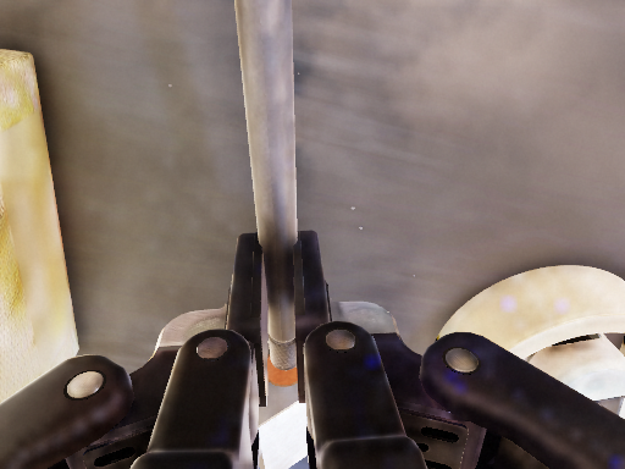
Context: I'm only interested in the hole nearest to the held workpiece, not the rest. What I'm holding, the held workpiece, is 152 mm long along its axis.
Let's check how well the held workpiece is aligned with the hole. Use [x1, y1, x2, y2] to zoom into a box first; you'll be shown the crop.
[200, 300, 330, 430]
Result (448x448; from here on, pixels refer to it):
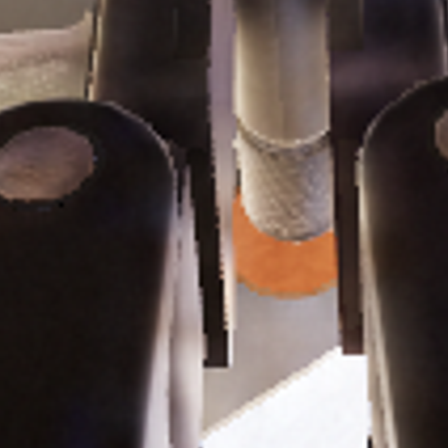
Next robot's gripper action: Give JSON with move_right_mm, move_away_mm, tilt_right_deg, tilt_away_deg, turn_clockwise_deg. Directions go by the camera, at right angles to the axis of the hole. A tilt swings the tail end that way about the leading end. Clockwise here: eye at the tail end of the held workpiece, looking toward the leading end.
{"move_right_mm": -0.4, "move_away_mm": 0.3, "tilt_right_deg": -1, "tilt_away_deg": 0, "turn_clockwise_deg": 0}
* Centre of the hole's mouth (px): (292, 230)
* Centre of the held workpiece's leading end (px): (295, 204)
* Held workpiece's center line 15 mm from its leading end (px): (289, 103)
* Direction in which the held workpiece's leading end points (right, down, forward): [-0.01, 0.74, 0.67]
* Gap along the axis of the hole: 0.0046 m
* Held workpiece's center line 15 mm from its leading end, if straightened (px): (286, 103)
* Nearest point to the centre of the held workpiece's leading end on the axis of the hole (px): (290, 202)
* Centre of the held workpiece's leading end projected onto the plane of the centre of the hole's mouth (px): (297, 232)
